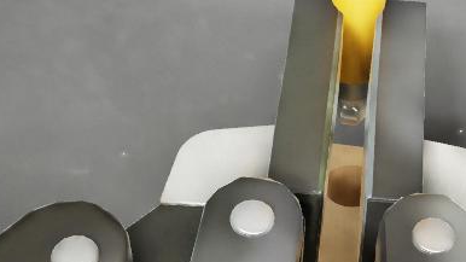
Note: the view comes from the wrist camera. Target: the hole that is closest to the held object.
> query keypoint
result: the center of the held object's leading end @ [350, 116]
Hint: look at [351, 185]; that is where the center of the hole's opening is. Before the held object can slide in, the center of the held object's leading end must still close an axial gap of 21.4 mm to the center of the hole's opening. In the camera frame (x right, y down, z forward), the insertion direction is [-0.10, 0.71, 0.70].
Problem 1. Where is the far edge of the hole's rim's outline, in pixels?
[352, 164]
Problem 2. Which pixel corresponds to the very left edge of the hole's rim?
[323, 184]
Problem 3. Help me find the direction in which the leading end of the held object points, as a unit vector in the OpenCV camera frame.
[-0.11, 0.67, 0.74]
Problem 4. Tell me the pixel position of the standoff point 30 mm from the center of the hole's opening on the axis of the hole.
[357, 59]
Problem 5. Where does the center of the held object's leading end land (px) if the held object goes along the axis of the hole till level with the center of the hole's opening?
[346, 202]
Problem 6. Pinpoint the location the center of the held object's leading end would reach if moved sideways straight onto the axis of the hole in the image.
[355, 98]
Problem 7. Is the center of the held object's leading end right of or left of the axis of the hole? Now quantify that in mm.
left, 0.7 mm
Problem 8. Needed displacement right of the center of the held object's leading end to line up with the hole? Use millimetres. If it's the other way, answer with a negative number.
0.7
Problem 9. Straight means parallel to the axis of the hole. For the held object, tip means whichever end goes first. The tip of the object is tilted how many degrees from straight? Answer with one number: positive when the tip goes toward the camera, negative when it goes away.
-3°
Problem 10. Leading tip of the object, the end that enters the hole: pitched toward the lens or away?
Away
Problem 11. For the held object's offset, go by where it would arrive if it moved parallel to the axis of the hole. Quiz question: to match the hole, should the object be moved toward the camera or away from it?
Away from it
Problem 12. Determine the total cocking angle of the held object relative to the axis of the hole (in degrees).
3°
